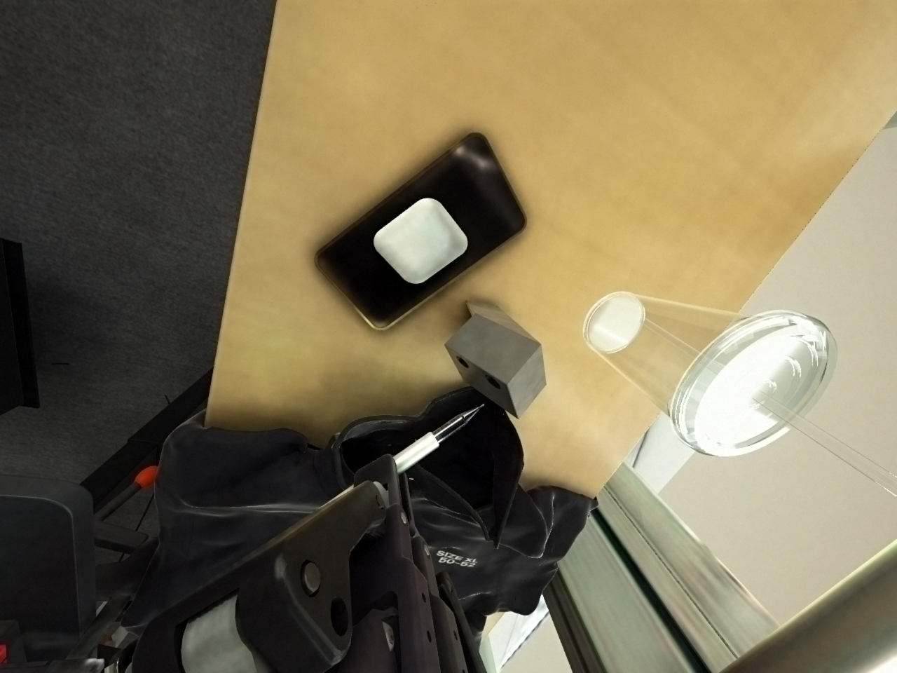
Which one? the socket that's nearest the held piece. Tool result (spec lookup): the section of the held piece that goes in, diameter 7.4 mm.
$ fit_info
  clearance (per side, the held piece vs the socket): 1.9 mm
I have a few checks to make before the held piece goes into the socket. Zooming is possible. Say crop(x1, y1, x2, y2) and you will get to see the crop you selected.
crop(410, 350, 530, 470)
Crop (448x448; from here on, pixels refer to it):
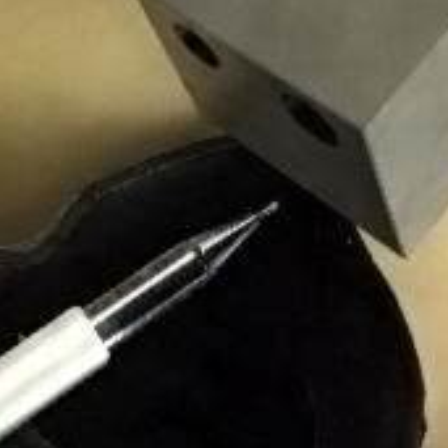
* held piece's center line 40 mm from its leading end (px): (63, 354)
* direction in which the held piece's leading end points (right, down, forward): [0.83, -0.51, 0.23]
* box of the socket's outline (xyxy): [284, 96, 336, 143]

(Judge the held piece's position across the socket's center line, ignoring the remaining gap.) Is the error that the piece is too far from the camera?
No

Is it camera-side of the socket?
Yes.
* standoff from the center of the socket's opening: 16 mm
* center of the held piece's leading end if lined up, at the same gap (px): (249, 188)
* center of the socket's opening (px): (309, 120)
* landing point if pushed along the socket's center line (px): (337, 132)
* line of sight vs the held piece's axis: 77.9°
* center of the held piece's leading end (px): (276, 203)

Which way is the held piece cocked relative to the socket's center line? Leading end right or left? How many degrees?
right, 13.2°
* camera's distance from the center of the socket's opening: 18.1 cm
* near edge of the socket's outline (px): (315, 112)
